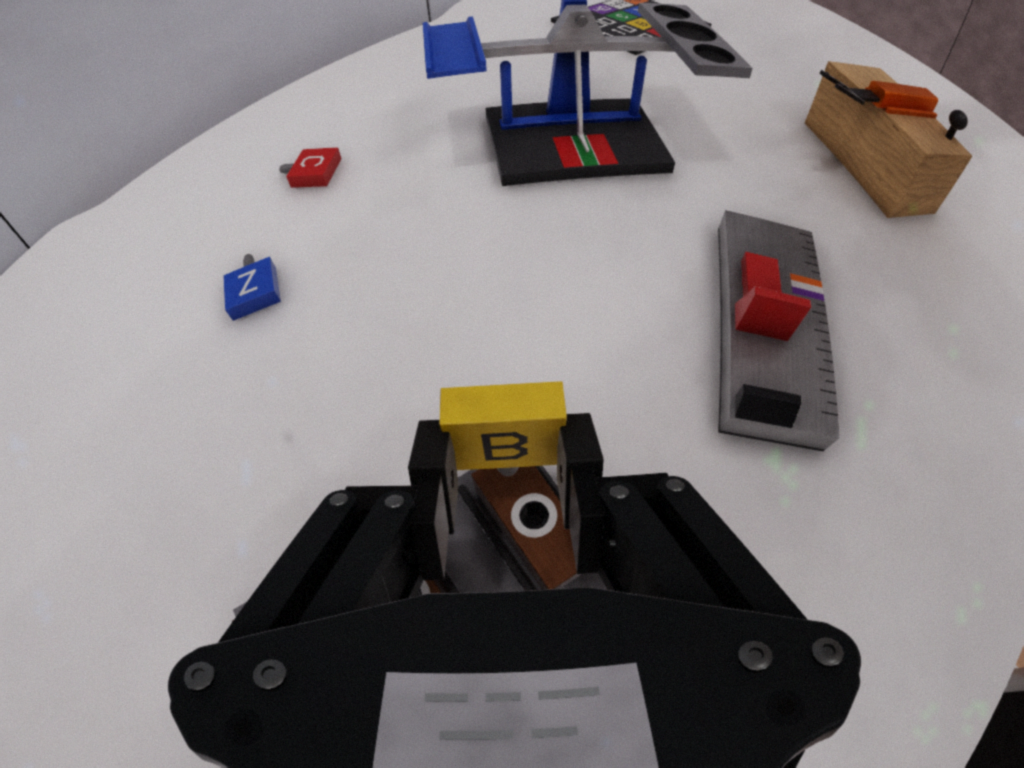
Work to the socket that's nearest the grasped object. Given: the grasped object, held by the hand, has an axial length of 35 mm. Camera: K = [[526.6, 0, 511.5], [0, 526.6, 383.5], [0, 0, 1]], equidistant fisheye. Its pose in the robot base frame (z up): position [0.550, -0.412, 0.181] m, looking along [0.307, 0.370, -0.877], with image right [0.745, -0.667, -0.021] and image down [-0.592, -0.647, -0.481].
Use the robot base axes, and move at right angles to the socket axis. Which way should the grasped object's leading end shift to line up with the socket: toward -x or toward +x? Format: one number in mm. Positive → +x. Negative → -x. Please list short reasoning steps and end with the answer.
Move to the right ≈ 7.3 mm, along [0.75, -0.67, 0.00]
Move further from the camera ≈ -6.5 mm, along [0.67, 0.75, 0.00]
x: 7.3 × 0.75 + -6.5 × 0.67 = 1.1 mm
=> 1.1
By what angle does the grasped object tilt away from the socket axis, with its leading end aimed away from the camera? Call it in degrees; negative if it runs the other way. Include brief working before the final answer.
Leading end at (508, 468)
30 mm back along its center line: (503, 413)
If it were straight, that would be at (504, 421)
The difference has a component of 8.0 px further from the camera
At about 4.24 px/mm, that's 8.0 / 4.24 = 1.9 mm
Its top leans asin(1.9 / 30) = 4° that way, so its leading end points nearer to the camera
=> -4
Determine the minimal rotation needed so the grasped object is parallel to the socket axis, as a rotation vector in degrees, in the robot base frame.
[3, -2, 0]
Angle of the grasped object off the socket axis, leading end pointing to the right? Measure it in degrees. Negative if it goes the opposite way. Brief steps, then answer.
Leading end at (508, 468)
30 mm back along its center line: (503, 413)
If it were straight, that would be at (504, 421)
The difference has a component of 1.0 px to the left
At about 4.68 px/mm, that's 1.0 / 4.68 = 0.2 mm
Its top leans asin(0.2 / 30) = 0° that way
=> 0
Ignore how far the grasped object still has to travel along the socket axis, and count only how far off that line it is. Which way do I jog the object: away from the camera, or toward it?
toward
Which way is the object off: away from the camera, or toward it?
away
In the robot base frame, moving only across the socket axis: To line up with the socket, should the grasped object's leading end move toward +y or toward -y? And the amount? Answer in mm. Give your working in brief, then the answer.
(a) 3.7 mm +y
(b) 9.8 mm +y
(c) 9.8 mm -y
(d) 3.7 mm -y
Move to the right ≈ 7.3 mm, along [0.75, -0.67, 0.00]
Move further from the camera ≈ -6.5 mm, along [0.67, 0.75, 0.00]
y: 7.3 × -0.67 + -6.5 × 0.75 = -9.8 mm
=> c
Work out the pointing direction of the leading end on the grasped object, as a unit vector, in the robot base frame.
[-0.04, -0.05, -1.00]
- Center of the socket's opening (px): (534, 515)
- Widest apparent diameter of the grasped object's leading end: 20 px
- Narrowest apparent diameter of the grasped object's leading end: 18 px
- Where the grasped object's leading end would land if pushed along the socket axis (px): (510, 495)
